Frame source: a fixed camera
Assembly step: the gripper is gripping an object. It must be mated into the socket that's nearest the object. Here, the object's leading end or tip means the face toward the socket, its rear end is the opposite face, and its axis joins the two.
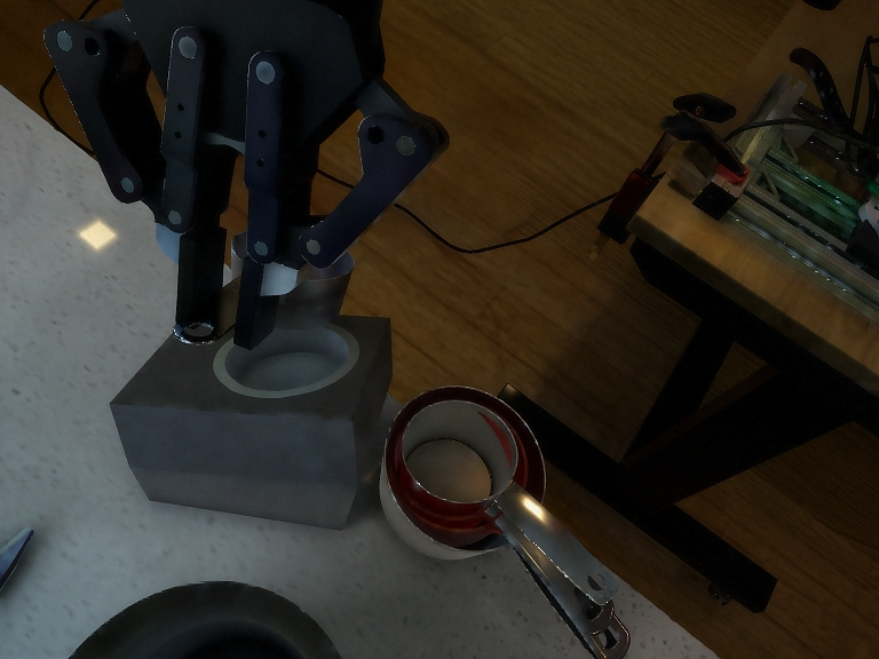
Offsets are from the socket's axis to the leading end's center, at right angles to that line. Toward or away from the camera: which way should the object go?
Toward the camera
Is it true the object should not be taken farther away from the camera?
Yes
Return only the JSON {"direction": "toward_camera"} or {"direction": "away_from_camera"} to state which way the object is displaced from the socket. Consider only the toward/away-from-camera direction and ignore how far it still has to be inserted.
{"direction": "away_from_camera"}
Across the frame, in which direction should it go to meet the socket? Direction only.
left
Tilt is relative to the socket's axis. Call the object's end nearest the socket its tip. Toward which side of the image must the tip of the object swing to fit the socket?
Right
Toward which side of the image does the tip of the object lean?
Left
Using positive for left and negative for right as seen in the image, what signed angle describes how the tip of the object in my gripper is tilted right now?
14°
